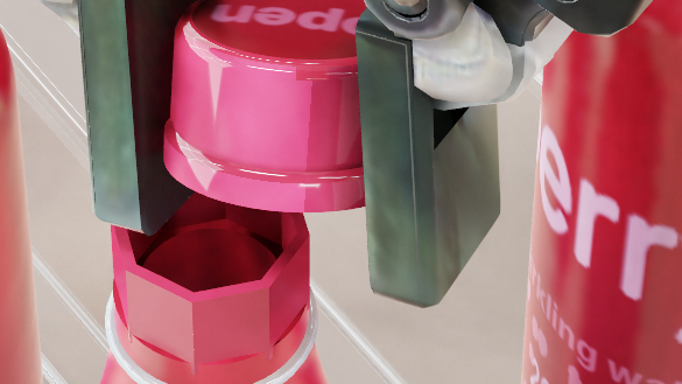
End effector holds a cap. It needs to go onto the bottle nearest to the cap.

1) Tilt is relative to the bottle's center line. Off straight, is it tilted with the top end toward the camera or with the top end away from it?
Top away
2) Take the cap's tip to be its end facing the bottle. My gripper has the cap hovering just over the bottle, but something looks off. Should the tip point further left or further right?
Further right.
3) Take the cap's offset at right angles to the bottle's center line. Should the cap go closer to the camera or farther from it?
Farther
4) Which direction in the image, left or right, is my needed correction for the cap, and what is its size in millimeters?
Left, 9.6 mm
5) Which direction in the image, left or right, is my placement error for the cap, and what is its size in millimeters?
Right, 9.6 mm
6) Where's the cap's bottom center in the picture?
[289, 163]
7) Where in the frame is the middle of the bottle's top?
[209, 222]
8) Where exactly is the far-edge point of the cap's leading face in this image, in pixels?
[283, 116]
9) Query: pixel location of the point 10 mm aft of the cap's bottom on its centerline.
[294, 82]
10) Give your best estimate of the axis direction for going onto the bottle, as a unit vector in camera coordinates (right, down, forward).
[0.02, 0.64, 0.76]
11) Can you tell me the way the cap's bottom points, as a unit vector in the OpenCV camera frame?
[-0.05, 0.93, 0.37]
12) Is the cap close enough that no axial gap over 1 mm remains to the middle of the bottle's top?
no
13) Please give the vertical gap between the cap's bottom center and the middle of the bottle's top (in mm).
15.7 mm
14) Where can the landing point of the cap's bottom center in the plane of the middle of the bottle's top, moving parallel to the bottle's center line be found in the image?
[290, 247]
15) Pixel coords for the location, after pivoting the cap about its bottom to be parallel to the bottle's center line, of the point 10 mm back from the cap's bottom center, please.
[289, 106]
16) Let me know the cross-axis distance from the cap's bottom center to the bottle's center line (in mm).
10.3 mm
